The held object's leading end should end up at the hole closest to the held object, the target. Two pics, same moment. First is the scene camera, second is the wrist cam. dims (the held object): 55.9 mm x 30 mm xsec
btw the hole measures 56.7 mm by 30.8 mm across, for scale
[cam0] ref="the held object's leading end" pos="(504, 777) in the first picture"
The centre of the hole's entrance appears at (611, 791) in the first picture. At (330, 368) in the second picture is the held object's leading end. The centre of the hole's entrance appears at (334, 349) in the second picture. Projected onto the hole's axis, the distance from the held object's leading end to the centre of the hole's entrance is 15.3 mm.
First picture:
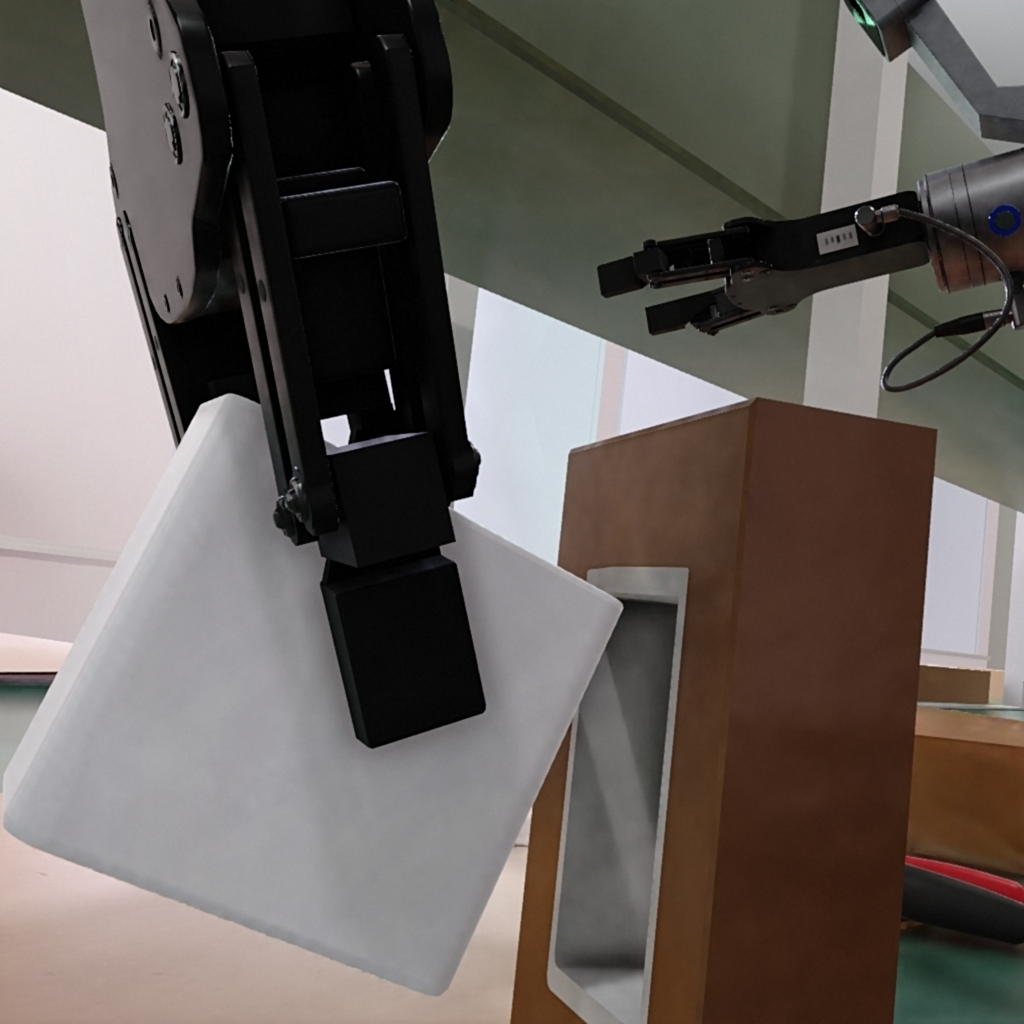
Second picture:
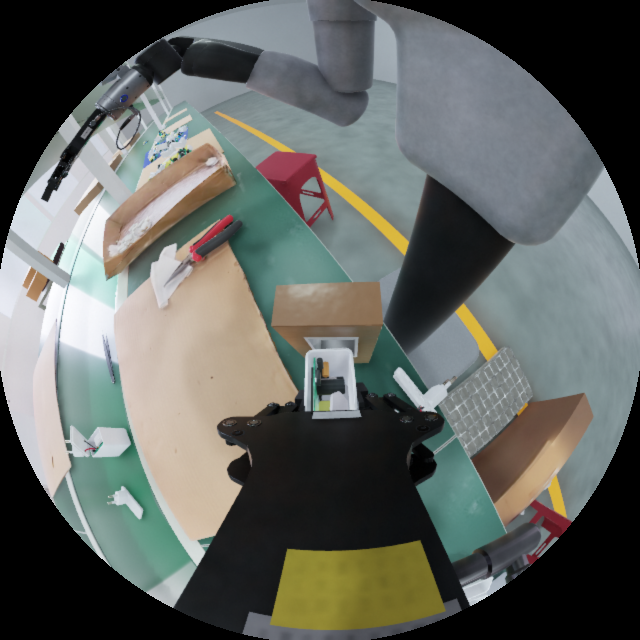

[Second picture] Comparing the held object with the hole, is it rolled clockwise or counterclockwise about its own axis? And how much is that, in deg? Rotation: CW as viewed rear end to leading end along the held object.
3.1° clockwise
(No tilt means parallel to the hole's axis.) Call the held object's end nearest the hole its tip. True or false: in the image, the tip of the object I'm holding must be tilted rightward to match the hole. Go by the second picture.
True
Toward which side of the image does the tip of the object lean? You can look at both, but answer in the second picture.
Left
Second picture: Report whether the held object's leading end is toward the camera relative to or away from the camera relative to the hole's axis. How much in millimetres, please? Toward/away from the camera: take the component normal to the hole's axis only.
0.4 mm toward
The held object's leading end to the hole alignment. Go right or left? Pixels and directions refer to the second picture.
Right
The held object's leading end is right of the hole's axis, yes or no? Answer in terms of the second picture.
No
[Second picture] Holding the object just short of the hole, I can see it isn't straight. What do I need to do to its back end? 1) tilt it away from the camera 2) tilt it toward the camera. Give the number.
1
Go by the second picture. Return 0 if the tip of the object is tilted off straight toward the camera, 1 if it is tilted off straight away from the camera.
1
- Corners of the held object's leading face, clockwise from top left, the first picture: (548, 591), (632, 608), (450, 1004), (388, 931)
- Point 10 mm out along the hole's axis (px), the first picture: (546, 787)
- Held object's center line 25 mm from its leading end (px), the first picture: (349, 706)
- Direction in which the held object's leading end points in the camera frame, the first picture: [0.82, 0.45, 0.35]
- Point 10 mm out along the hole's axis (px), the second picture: (334, 361)
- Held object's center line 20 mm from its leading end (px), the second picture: (331, 393)
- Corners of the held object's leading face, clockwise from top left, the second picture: (307, 349), (349, 347), (348, 382), (316, 384)
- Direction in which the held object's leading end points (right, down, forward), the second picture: [-0.01, -0.76, 0.65]
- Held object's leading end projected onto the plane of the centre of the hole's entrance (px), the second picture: (331, 348)
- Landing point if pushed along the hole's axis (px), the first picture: (605, 784)
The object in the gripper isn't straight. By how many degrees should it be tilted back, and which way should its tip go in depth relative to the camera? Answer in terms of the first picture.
8.3°, tip toward the camera
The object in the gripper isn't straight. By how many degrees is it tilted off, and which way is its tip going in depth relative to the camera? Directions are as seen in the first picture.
8.3°, tip away from the camera
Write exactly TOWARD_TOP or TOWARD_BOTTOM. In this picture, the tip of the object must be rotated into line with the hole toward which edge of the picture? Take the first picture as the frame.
TOWARD_TOP
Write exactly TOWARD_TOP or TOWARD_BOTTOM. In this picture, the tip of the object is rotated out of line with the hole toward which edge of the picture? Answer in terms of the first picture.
TOWARD_BOTTOM
